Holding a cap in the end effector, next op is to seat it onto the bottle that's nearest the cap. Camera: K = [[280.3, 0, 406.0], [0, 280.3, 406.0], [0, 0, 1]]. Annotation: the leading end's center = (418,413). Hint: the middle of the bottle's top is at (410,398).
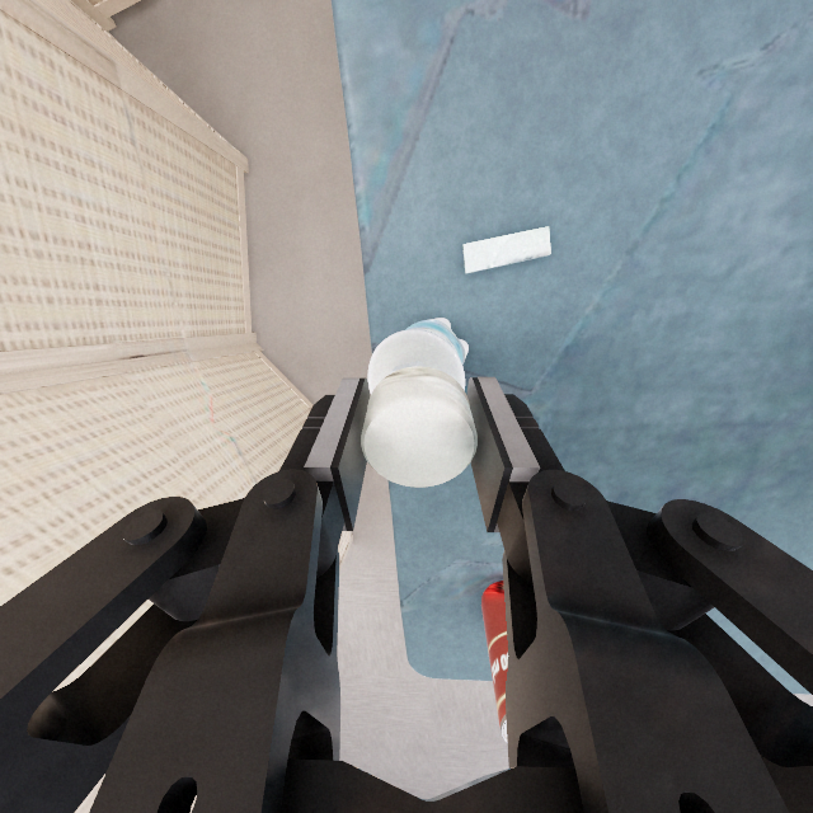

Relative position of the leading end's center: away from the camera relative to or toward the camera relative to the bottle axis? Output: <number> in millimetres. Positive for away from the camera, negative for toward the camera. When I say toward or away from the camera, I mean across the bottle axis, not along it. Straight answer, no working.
-3.5
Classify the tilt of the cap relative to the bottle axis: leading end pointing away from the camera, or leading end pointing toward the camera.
Toward
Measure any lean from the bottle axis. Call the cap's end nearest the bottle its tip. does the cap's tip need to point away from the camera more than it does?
yes
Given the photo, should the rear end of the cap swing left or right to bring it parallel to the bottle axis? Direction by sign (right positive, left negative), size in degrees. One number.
-7
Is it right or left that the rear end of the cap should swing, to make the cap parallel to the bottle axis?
Left
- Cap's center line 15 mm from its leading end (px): (418,443)
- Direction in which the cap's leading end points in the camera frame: [0.03, -0.51, 0.86]
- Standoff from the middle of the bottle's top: 25.7 mm
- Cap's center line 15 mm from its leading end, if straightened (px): (414,432)
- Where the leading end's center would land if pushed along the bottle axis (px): (422,392)
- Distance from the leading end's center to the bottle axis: 5.3 mm
